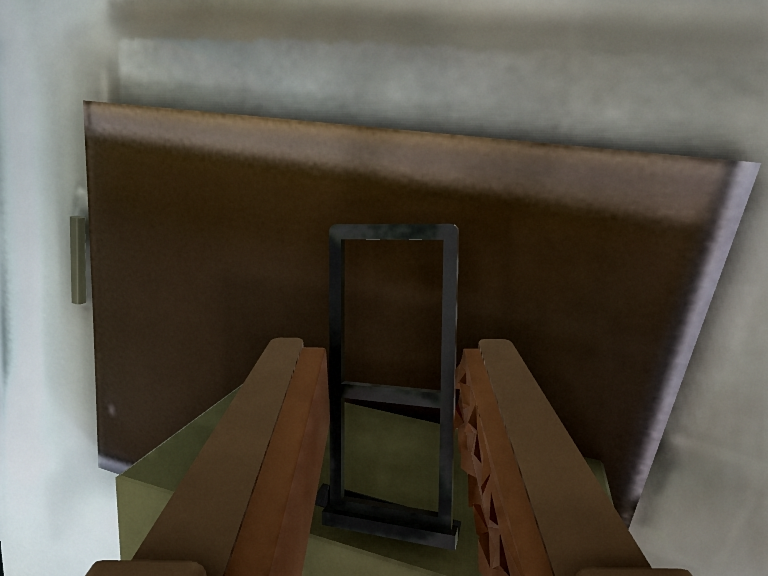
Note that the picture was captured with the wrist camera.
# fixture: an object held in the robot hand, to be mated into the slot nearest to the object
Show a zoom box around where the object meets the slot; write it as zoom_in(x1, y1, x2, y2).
zoom_in(210, 116, 670, 576)
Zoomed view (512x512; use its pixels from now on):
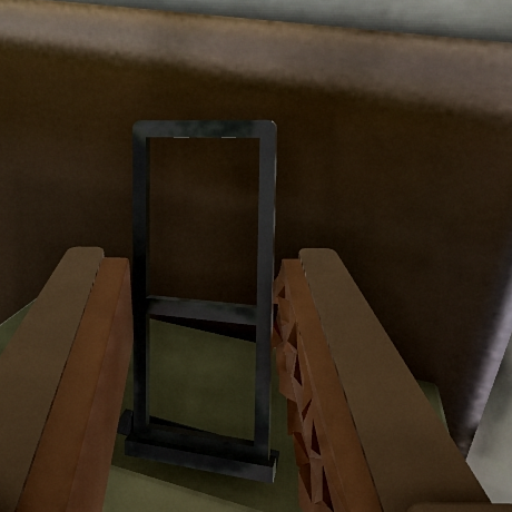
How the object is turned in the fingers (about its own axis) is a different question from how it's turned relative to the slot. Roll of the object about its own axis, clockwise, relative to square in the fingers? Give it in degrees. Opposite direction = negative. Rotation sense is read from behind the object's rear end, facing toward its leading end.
16
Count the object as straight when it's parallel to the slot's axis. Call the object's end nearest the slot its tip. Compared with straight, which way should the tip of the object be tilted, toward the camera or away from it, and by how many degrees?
Away from the camera, 9°
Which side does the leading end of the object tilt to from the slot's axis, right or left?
Right
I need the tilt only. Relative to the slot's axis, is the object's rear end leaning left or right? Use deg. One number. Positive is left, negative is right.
5
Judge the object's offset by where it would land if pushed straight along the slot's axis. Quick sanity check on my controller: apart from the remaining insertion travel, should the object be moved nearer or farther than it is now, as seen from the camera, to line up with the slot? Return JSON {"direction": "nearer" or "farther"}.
{"direction": "farther"}
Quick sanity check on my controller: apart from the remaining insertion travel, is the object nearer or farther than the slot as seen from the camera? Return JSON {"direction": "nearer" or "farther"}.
{"direction": "nearer"}
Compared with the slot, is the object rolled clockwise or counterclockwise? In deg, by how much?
Clockwise, 1°
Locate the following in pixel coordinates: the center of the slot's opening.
[194, 441]
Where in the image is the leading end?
[198, 463]
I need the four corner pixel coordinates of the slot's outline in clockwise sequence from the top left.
[132, 411], [271, 450], [266, 475], [118, 432]
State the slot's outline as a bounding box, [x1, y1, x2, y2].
[118, 411, 271, 475]
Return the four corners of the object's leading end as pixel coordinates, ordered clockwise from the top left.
[132, 445], [275, 471], [272, 483], [124, 455]
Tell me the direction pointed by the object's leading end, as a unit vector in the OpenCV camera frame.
[-0.01, 1.00, 0.09]
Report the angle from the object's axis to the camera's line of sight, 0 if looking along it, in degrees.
58°
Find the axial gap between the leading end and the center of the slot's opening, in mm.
5 mm
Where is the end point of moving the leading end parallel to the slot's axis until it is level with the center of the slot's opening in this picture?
[194, 493]
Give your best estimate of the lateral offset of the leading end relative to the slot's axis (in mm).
10 mm
